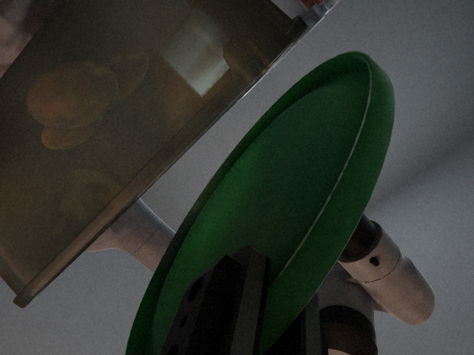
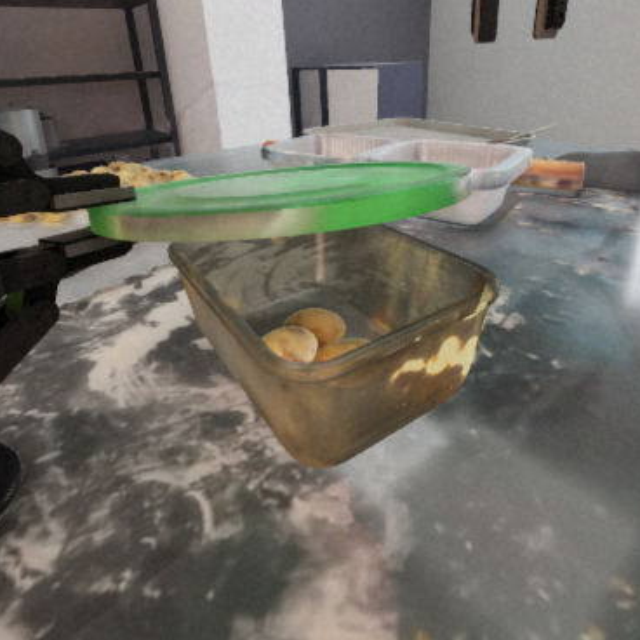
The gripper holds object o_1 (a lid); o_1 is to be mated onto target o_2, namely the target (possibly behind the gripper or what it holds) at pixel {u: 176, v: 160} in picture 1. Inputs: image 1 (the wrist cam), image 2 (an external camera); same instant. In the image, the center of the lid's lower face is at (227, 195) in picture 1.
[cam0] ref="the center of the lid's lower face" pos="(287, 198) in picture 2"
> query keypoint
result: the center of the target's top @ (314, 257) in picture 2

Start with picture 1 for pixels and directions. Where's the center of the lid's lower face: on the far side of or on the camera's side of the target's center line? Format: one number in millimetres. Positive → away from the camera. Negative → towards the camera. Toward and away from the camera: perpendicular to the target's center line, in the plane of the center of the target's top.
-11.8
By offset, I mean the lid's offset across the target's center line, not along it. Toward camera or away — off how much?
11.8 mm toward the camera.
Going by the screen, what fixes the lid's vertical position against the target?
Bring it lower
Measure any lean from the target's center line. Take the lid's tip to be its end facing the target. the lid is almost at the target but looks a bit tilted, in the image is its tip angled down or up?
its tip is angled down.
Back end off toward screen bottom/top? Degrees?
Toward screen top, 9°
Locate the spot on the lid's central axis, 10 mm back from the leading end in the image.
(240, 204)
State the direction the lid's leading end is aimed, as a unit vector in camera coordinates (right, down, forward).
[-0.79, -0.57, -0.21]
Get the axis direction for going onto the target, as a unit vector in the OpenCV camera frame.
[-0.69, -0.70, -0.19]
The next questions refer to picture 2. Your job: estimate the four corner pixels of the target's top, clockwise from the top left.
(157, 239), (326, 199), (523, 281), (287, 393)
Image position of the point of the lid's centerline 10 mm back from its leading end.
(285, 180)
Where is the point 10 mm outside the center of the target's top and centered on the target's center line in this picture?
(313, 241)
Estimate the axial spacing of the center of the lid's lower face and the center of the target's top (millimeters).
35.8 mm
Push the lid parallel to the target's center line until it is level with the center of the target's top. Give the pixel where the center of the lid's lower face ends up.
(292, 256)
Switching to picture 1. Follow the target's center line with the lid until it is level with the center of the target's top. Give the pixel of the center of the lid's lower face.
(184, 152)
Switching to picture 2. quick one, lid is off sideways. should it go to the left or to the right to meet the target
to the right
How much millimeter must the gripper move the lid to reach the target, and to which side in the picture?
13.1 mm to the right
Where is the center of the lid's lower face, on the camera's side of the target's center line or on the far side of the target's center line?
Far side
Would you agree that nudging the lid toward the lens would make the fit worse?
No
